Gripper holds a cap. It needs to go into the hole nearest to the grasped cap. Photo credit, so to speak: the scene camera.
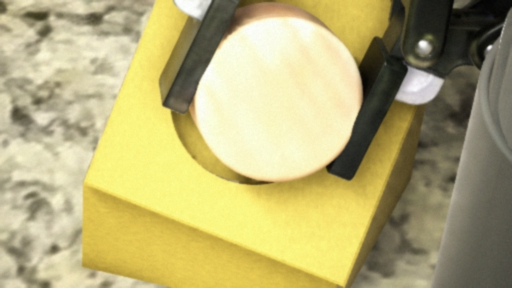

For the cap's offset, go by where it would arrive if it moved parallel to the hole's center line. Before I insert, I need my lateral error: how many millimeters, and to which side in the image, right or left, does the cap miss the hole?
3 mm, right
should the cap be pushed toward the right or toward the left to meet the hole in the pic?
toward the left
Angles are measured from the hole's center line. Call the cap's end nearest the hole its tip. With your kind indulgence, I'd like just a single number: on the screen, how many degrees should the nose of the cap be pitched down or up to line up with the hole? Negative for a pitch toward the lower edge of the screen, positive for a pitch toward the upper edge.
-12°
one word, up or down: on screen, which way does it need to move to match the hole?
down
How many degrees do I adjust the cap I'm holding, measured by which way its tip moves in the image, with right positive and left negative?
4°
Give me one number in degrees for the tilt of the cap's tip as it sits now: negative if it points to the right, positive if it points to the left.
+4°
